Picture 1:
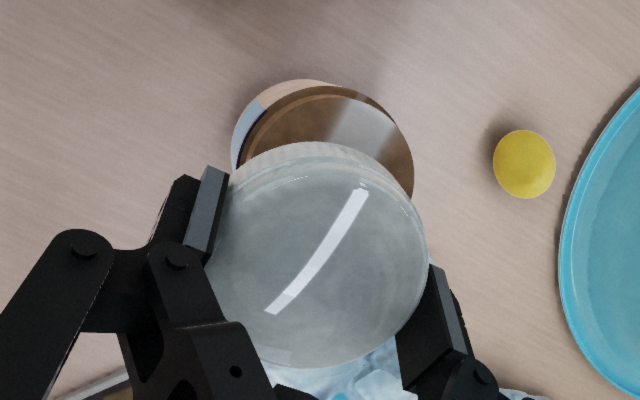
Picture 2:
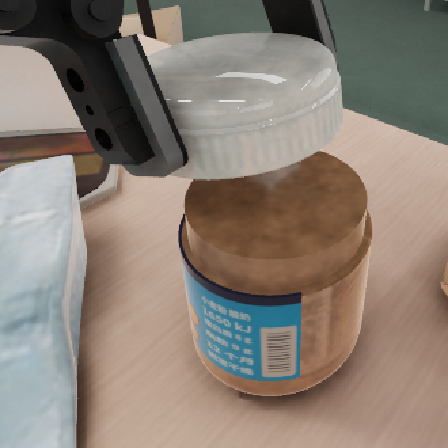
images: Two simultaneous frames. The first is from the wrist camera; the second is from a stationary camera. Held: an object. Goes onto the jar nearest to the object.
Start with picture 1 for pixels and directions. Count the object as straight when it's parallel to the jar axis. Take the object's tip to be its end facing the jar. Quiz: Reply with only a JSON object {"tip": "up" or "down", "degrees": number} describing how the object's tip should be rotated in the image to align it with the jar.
{"tip": "down", "degrees": 8}
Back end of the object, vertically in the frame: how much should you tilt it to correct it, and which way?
8°, up
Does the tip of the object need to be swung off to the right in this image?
No.
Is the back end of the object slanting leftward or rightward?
It slants leftward.
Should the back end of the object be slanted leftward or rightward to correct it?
It should be slanted rightward.
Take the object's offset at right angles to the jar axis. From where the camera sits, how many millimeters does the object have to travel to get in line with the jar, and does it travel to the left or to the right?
12.2 mm, to the right
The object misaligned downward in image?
Yes
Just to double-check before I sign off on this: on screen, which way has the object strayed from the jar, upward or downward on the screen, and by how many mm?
Downward, 14.7 mm
